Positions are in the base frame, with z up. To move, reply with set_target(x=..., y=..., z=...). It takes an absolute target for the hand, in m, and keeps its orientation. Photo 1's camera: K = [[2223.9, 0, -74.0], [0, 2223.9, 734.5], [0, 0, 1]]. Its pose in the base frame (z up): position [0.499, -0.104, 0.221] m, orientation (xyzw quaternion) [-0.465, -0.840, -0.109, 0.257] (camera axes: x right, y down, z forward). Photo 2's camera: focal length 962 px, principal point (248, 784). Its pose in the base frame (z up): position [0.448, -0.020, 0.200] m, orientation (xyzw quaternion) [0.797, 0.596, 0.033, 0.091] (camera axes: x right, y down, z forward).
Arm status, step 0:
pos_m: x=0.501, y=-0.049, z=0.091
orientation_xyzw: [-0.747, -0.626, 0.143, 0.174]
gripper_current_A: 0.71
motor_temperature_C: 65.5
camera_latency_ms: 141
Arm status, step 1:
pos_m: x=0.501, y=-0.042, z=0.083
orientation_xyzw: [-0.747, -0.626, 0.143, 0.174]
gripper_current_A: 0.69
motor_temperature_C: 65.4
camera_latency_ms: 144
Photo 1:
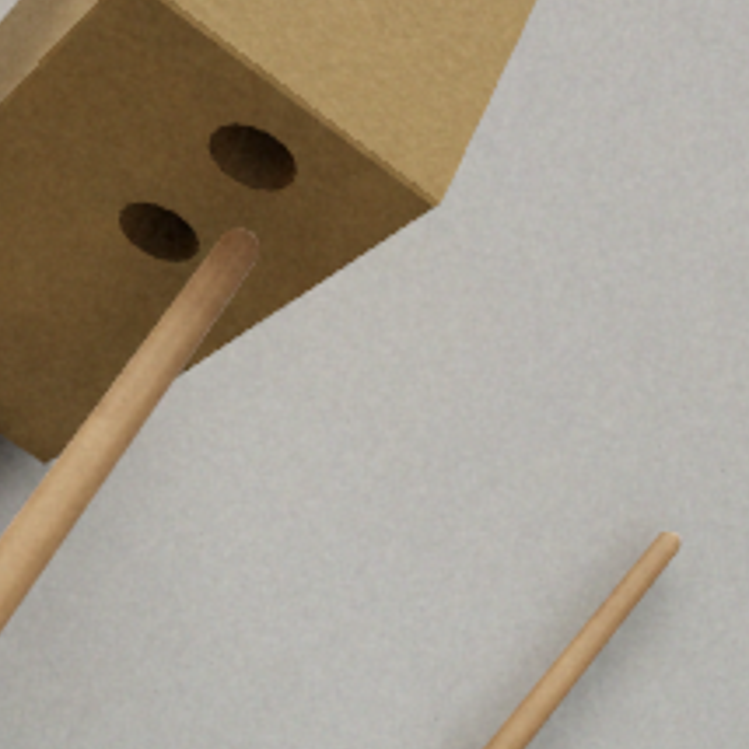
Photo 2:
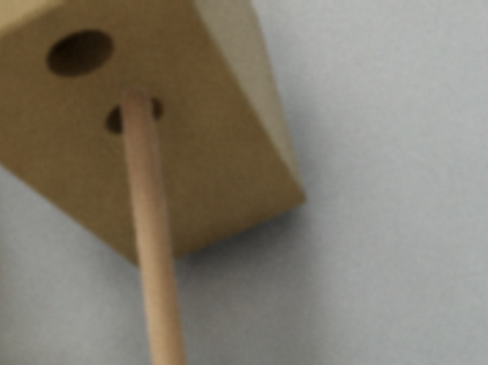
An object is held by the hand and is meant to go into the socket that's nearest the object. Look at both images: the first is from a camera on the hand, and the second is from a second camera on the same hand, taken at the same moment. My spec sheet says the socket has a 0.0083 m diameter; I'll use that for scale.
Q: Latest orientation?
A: [-0.747, -0.626, 0.143, 0.174]
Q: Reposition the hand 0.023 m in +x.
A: set_target(x=0.524, y=-0.042, z=0.083)
